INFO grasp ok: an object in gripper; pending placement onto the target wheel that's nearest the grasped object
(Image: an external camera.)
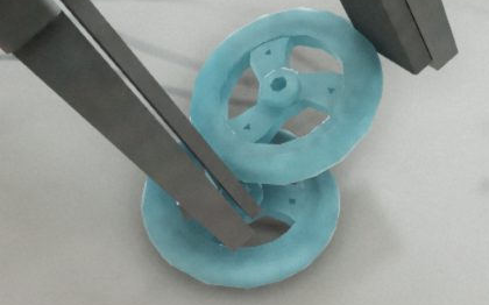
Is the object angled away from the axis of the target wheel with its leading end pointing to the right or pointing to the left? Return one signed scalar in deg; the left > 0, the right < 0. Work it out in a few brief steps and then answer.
Leading end at [289, 102]
10 mm back along its center line: [267, 64]
If it were straight, that would be at [291, 53]
The difference has a component of 24.3 px to the left
At about 6.96 px/mm, that's 24.3 / 6.96 = 3.5 mm
Its top leans asin(3.5 / 10) = 20° that way, so its leading end points to the right
Answer: -20
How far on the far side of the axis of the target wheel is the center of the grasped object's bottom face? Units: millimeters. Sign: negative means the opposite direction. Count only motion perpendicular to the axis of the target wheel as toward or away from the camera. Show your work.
Leading end at [289, 102], target wheel at [241, 190]
Gap along the axis ≈ 7.5 mm
Pushed straight on, it lands at [287, 134]
Its miss has a component of 56.6 px further from the camera
Scale that way ≈ 4.91 px/mm
Offset = 56.6 / 4.91 = 11.5 mm
Answer: +11.5
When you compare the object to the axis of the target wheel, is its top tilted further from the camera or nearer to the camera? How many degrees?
9° nearer
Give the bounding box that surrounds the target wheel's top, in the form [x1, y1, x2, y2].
[143, 118, 337, 273]
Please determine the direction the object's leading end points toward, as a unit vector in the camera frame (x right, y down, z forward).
[0.29, 0.43, 0.86]
